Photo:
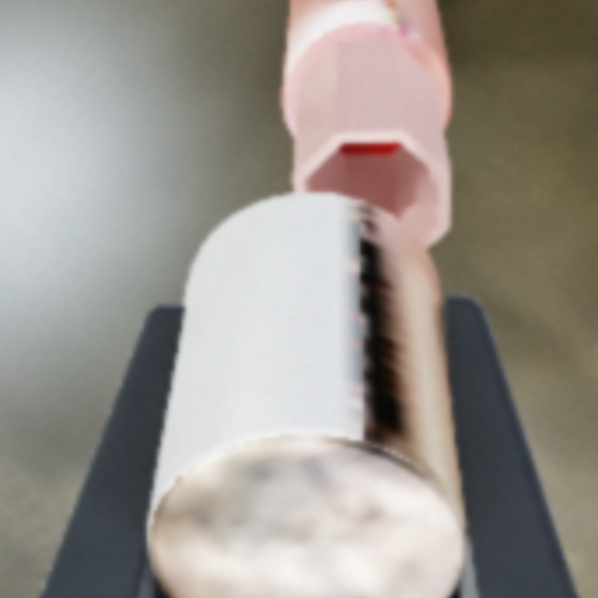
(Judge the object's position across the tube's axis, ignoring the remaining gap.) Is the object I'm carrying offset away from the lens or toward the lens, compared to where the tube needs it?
It's offset toward the lens.

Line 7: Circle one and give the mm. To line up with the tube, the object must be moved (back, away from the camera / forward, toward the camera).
Back, away from the camera, 4.6 mm

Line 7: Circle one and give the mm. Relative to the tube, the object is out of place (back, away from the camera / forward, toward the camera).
Forward, toward the camera, 4.6 mm

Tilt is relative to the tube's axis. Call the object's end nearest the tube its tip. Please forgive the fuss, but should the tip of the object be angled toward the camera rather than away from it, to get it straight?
No

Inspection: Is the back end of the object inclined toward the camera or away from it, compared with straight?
The back end is inclined 4.5° away from the camera.

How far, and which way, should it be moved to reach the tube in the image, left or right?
6.6 mm right

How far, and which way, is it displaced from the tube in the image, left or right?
6.6 mm left
